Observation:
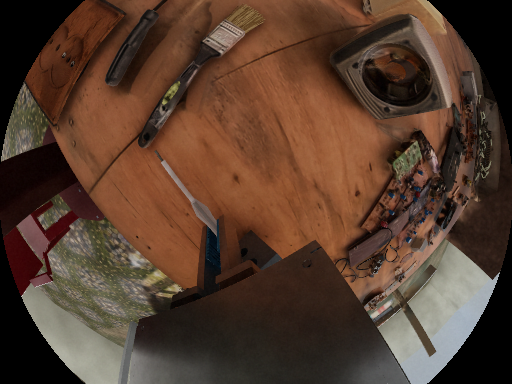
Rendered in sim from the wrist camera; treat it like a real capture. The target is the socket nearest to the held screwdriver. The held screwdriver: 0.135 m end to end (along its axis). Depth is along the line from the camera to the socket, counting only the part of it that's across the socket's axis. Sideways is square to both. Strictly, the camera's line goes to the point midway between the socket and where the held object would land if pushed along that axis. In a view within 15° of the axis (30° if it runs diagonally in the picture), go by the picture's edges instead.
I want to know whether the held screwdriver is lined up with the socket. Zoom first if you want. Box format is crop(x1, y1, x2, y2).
crop(190, 210, 290, 310)
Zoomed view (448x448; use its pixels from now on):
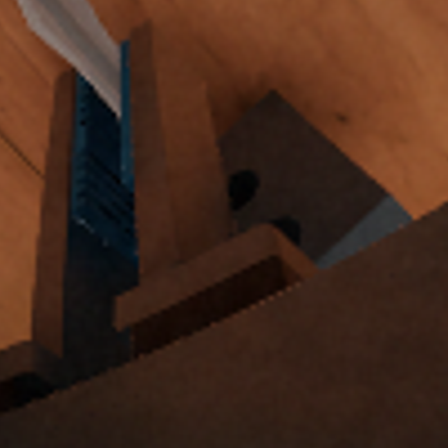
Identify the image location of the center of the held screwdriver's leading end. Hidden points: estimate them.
(216, 188)
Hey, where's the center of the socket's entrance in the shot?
(237, 190)
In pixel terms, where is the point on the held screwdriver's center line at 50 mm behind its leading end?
(89, 49)
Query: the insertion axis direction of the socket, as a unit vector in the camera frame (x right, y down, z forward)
[0.53, 0.74, 0.42]
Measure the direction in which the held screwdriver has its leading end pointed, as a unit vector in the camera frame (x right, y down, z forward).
[0.51, 0.77, 0.39]
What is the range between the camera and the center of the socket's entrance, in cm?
20.0 cm
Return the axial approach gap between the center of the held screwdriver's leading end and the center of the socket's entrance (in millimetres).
2.7 mm
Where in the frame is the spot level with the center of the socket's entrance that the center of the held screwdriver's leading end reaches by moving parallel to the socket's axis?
(222, 194)
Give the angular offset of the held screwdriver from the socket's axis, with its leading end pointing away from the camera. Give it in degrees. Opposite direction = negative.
-1
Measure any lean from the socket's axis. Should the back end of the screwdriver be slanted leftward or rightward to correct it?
It should be slanted leftward.
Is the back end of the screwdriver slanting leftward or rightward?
It slants rightward.
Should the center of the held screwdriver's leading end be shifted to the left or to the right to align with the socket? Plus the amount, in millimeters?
Right, 3.4 mm
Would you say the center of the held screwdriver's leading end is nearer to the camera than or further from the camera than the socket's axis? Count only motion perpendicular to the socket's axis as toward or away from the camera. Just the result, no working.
Further
